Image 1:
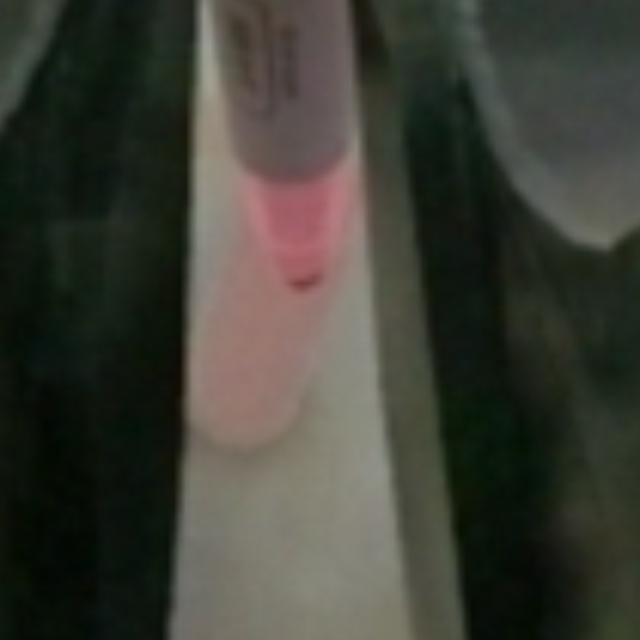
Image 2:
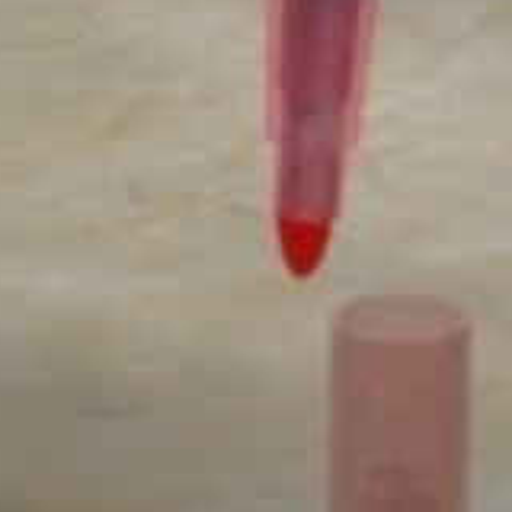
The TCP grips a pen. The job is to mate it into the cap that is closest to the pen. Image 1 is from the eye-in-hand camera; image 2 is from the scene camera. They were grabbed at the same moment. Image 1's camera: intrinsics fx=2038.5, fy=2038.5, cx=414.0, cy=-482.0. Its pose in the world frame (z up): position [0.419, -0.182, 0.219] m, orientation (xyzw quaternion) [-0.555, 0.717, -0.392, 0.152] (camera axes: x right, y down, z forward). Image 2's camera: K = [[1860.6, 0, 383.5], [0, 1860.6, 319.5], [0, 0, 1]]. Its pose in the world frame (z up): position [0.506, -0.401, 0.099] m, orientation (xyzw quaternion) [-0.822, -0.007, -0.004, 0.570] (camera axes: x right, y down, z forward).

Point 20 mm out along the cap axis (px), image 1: (348, 80)
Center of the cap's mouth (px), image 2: (401, 315)
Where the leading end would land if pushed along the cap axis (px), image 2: (301, 299)

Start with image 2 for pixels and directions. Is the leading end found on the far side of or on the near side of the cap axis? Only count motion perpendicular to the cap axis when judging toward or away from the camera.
Far side

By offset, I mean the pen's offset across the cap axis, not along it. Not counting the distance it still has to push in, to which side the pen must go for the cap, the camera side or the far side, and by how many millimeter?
To the camera side, 4.1 mm.
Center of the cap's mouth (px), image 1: (307, 195)
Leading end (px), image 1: (301, 281)

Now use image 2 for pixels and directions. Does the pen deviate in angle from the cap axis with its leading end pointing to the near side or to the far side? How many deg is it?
Near side, 12°
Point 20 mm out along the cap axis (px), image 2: (405, 95)

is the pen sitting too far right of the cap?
no
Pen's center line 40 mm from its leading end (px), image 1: (284, 34)
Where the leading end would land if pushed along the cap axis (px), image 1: (298, 291)
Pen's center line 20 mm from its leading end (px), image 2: (317, 56)
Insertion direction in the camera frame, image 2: [-0.01, 0.94, 0.35]
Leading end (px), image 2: (301, 279)
